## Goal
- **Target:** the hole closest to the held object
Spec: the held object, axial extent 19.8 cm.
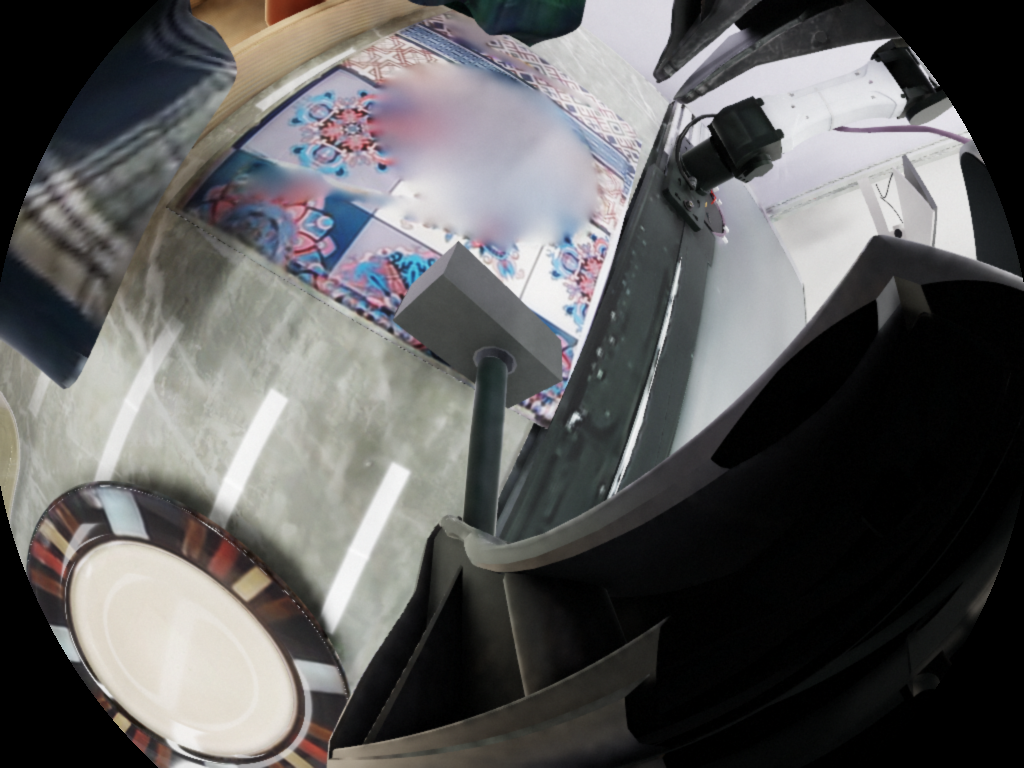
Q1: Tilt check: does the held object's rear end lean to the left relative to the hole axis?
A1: no
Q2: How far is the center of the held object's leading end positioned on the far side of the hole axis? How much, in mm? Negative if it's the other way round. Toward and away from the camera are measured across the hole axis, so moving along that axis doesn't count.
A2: 0
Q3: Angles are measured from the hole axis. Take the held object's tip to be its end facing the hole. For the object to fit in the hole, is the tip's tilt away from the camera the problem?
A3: Yes
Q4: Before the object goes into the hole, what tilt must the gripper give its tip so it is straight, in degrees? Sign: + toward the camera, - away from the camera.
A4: +7.7°
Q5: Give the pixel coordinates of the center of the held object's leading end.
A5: (493,363)
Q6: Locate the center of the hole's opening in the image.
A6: (494,361)
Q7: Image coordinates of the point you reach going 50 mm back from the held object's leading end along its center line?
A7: (485,453)
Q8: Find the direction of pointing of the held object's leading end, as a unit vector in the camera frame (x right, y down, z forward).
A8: [0.02, -0.65, 0.76]
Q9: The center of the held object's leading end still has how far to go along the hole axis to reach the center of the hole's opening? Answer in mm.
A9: 1 mm
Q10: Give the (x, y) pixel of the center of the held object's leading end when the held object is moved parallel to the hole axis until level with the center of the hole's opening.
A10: (493,360)
